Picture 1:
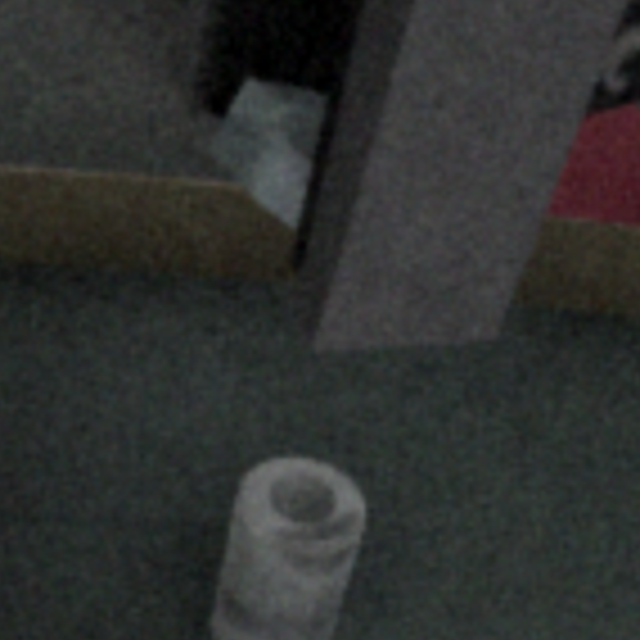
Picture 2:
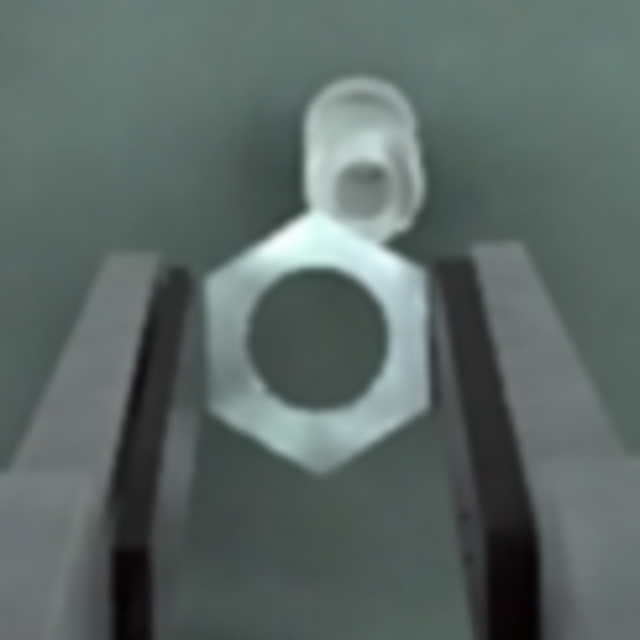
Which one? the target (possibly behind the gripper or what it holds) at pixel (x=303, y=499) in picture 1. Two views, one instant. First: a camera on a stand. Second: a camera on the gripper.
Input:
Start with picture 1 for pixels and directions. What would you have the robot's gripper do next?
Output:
Swing the held item's tail end 16.8° left and 9.5° toward the camera, pivoting on its leading end. Move the held item 3.7 mm right and 3.2 mm toward the camera. Then push it straight on.
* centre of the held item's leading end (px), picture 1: (322, 189)
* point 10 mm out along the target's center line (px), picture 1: (324, 411)
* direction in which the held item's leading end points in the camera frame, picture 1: [-0.41, 0.70, 0.59]
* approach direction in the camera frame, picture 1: [-0.10, 0.69, 0.71]
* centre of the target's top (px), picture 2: (364, 190)
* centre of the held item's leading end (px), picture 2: (318, 337)
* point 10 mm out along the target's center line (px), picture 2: (367, 229)
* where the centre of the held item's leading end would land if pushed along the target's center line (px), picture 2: (317, 210)
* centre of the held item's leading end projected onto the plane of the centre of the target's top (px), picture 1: (266, 463)
